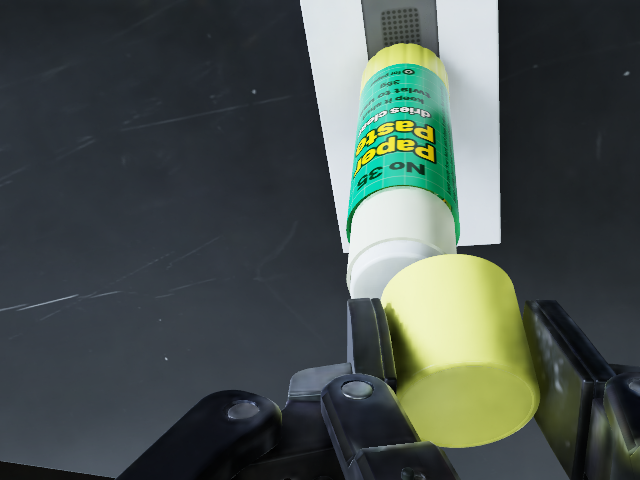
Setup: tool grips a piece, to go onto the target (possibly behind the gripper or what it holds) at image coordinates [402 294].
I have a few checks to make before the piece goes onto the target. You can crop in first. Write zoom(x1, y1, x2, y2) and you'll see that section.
zoom(270, 110, 640, 480)
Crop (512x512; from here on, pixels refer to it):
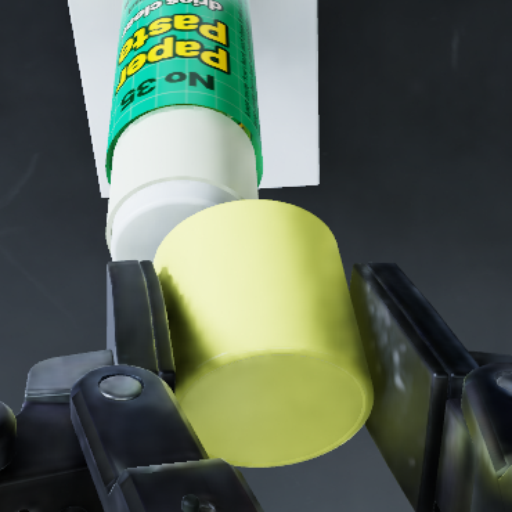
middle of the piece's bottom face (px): (244, 265)
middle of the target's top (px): (182, 255)
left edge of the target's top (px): (110, 256)
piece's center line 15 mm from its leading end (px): (257, 337)
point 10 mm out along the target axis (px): (182, 296)
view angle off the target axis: 42°
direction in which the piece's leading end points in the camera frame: [0.00, -0.67, 0.74]
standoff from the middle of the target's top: 5.6 mm
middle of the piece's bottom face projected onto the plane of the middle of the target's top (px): (243, 242)
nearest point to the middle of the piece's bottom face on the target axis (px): (182, 278)
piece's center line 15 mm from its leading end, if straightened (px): (248, 332)

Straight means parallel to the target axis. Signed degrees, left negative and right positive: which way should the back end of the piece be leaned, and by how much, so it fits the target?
-5°

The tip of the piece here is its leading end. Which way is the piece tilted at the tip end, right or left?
Left

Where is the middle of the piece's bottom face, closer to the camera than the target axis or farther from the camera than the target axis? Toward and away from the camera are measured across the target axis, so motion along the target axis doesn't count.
closer

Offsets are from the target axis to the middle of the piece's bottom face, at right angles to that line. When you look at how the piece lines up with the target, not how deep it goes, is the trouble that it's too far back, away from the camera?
No

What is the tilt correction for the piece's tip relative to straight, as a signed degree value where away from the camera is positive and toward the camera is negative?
+5°

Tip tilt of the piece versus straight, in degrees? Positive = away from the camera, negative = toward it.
-5°
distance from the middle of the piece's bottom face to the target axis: 10.7 mm
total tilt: 7°
